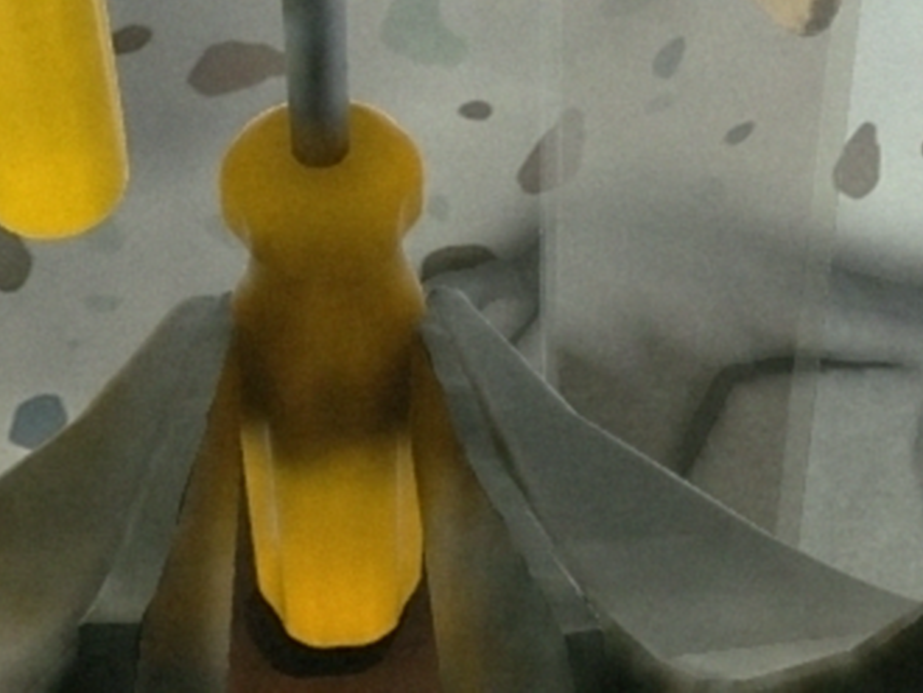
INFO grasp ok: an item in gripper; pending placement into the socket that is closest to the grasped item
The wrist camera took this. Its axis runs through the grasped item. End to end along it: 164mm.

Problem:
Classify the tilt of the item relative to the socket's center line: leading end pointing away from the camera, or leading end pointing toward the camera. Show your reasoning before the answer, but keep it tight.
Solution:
If it were straight, the item would be seen about 41° from end-on
It's seen about 30° from end-on
Its back end leans 41 - 30 = 11° toward the camera, so its leading end points away from the camera
Answer: Away
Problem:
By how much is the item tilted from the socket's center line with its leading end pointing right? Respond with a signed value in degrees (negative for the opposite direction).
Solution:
0
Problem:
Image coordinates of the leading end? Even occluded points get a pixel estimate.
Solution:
(340, 581)
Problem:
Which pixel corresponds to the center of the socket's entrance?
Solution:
(325, 608)
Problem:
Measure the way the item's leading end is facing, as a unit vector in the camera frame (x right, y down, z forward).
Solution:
[-0.01, 0.77, 0.64]
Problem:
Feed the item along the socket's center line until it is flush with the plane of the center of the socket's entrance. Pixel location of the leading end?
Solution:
(341, 606)
